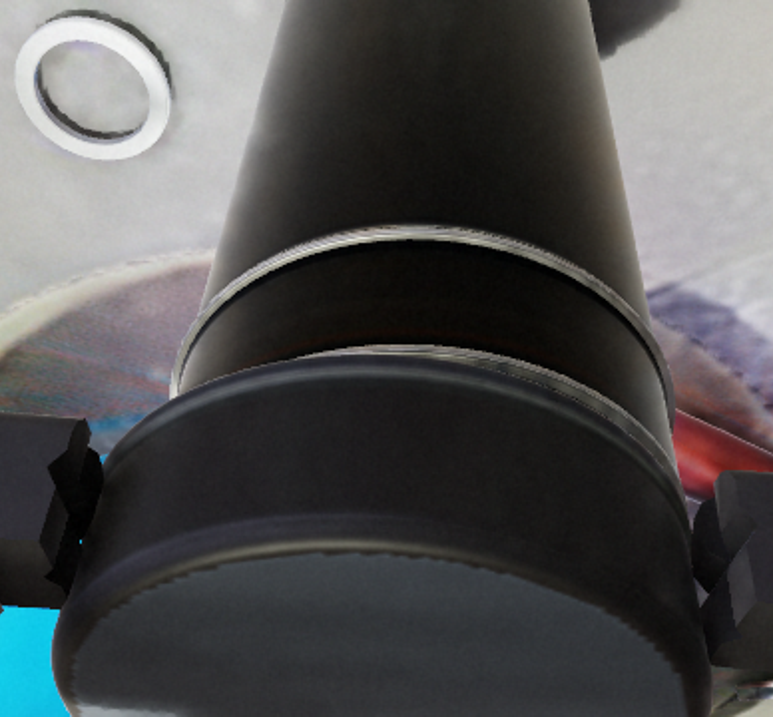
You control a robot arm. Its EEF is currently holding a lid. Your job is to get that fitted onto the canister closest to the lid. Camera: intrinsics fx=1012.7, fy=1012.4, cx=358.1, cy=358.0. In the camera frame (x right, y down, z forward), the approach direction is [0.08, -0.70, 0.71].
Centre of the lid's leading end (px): [384, 562]
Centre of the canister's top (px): [413, 543]
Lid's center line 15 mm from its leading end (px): [378, 660]
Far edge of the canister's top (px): [402, 675]
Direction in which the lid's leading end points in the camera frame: [0.07, -0.71, 0.70]
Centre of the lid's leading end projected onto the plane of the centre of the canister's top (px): [387, 516]

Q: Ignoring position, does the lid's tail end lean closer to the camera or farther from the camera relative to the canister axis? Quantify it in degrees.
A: 1 deg farther

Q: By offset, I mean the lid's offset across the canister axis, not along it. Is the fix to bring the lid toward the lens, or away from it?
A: Away from the lens, 6.3 mm.
